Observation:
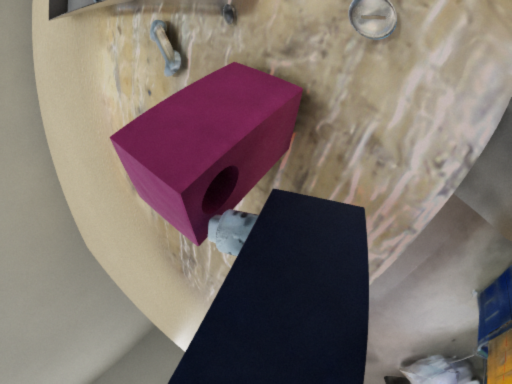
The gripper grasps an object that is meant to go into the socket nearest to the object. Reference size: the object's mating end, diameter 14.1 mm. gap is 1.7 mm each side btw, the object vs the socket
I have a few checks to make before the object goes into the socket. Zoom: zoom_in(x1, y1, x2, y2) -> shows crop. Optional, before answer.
zoom_in(90, 120, 280, 310)
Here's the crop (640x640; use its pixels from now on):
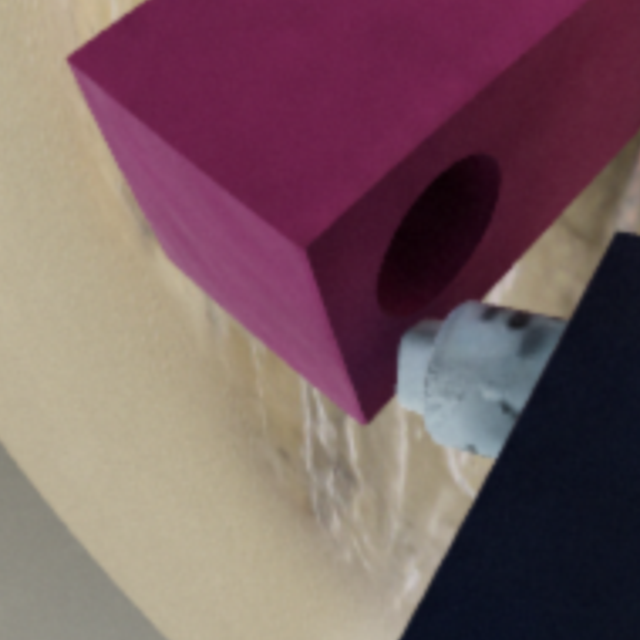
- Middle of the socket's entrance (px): [441, 237]
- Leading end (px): [410, 360]
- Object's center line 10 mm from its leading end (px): [508, 384]
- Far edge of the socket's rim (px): [466, 262]
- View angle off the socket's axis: 66°
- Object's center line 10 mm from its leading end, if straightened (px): [493, 421]
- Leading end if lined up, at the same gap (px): [463, 252]
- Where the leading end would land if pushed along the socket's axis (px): [390, 345]
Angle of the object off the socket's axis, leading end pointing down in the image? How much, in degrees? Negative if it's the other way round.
21
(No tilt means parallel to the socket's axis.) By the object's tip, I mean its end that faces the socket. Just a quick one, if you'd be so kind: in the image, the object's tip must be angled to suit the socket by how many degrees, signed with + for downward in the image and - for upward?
-21°
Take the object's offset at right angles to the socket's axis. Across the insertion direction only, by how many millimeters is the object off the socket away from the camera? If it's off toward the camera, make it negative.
+5 mm
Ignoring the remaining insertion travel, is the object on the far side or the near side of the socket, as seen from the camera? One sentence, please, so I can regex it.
It is on the far side.
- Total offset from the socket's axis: 12 mm
